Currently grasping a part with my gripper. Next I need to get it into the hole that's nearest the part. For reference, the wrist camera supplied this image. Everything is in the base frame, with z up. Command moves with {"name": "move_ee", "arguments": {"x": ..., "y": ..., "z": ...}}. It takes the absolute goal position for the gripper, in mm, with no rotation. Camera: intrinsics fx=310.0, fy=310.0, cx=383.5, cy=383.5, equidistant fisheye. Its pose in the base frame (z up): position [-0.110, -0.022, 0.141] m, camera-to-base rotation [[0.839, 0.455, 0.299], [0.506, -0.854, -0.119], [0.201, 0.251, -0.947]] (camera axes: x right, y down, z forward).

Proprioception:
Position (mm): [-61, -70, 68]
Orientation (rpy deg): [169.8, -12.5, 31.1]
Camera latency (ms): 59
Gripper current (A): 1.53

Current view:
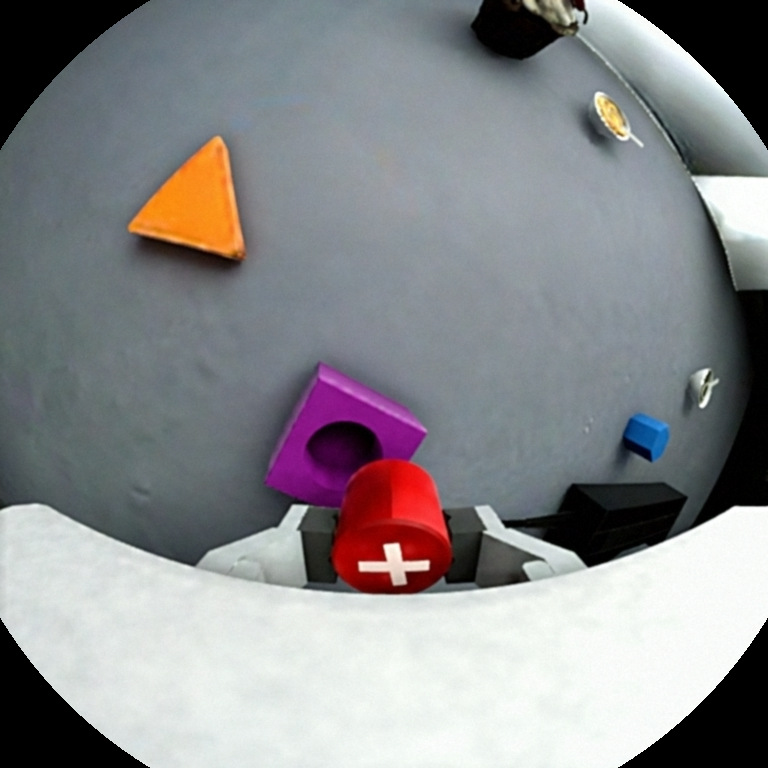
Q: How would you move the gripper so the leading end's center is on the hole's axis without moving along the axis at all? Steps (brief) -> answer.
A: Now at [-61, -70, 68]
Move by [-13, -4, 0]
x: -61 - 13 = -74
y: -70 - 4 = -74
z: 68 + 0 = 68
Answer: {"name": "move_ee", "arguments": {"x": -74, "y": -74, "z": 68}}
